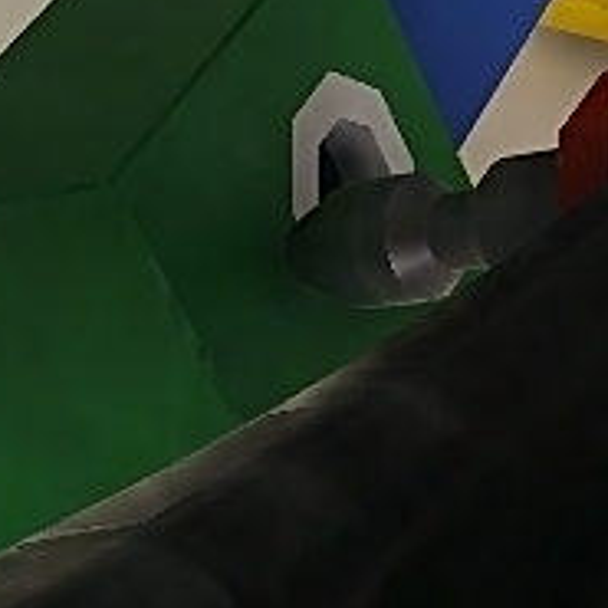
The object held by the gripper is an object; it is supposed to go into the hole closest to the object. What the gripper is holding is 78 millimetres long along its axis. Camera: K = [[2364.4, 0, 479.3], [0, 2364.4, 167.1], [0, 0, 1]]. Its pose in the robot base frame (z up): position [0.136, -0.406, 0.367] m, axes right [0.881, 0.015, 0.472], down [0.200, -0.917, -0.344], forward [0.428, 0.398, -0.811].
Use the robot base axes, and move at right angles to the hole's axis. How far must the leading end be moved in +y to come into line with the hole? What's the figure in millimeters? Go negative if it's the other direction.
+5.5
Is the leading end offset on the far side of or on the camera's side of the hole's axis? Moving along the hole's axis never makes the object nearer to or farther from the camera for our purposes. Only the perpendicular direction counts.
camera's side
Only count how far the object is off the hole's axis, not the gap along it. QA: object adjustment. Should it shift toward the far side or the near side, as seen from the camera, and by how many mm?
Far side, 7.0 mm
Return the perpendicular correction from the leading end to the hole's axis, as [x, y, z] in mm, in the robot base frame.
[4.7, 5.5, -2.4]
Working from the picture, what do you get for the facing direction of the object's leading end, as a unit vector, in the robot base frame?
[-0.43, 0.10, -0.90]
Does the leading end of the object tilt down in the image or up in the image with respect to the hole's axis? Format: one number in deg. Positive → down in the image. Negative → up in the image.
+1
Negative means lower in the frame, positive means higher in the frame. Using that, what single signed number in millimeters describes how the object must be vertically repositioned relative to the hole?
+3.0 mm
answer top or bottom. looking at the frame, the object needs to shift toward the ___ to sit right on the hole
top
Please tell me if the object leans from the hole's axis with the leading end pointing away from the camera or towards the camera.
away
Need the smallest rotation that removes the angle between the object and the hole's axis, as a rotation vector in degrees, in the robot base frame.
[-1, 6, 1]
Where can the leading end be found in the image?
(303, 253)
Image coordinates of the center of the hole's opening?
(353, 185)
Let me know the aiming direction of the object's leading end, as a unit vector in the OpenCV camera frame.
[-0.80, 0.13, 0.59]
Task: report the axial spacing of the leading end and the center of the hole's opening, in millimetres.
1.2 mm
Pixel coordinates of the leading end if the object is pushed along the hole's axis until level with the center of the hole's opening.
(282, 256)
